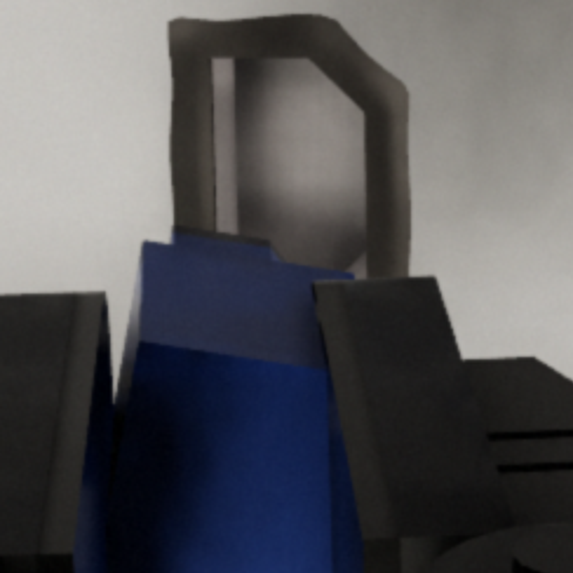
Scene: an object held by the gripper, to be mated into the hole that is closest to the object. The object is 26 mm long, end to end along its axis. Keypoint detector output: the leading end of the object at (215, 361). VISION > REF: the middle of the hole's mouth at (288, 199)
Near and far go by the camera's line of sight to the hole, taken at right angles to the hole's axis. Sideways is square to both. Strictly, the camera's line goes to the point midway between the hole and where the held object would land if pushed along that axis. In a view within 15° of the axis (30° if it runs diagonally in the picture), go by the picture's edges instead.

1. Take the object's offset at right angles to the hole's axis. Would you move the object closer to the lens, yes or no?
Yes
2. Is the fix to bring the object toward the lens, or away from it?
Toward the lens, 6.8 mm.
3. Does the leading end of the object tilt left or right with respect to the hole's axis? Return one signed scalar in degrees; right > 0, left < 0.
-9
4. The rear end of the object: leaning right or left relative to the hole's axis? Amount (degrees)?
9° right
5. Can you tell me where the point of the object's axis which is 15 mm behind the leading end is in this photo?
(218, 458)
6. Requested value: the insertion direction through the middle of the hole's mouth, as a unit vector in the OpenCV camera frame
[0.15, -0.24, 0.96]
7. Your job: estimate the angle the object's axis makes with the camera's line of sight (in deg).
21
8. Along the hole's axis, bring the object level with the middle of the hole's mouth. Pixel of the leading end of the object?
(247, 290)
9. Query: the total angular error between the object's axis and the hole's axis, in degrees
9
